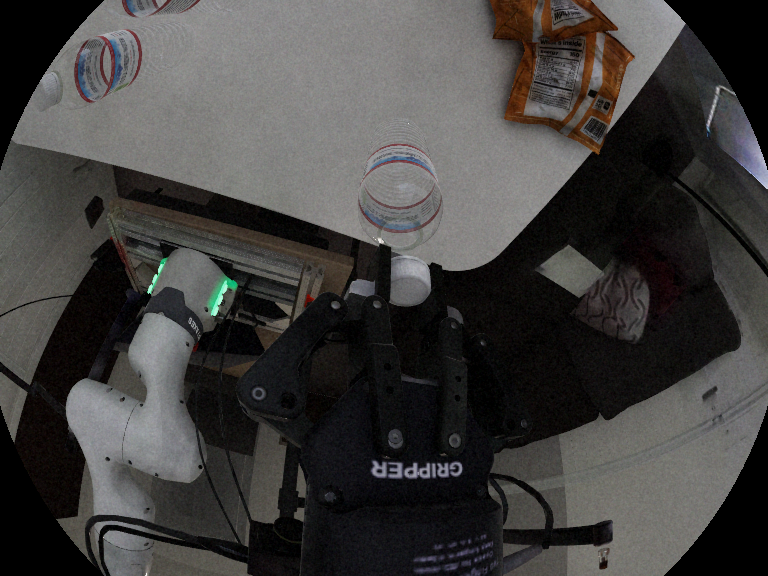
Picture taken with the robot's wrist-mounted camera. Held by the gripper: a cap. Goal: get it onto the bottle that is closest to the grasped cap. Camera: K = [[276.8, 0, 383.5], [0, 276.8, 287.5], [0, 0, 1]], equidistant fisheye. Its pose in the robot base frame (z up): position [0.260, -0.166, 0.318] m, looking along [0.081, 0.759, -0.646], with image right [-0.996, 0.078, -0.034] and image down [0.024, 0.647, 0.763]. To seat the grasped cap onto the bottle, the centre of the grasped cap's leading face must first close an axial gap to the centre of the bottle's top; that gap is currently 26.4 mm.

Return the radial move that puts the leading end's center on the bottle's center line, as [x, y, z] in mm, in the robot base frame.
[2.4, -7.1, 0.0]
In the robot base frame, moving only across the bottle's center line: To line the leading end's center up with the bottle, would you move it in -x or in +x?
+x
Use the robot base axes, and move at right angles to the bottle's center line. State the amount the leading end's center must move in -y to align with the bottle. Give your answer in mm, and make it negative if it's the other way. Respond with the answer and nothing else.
7.1
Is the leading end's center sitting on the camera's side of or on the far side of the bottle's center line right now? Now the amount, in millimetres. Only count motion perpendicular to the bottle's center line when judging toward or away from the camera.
7.1 mm to the far side
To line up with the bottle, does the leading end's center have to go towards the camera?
Yes
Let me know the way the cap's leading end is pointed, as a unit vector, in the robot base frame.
[0.00, 0.01, -1.00]
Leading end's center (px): (405, 273)
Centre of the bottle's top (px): (400, 235)
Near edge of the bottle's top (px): (399, 216)
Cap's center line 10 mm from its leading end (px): (405, 285)
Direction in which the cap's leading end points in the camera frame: [0.04, -0.75, 0.66]
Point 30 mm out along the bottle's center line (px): (400, 269)
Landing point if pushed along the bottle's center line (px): (404, 243)
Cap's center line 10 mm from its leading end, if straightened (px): (405, 286)
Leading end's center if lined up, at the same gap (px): (400, 264)
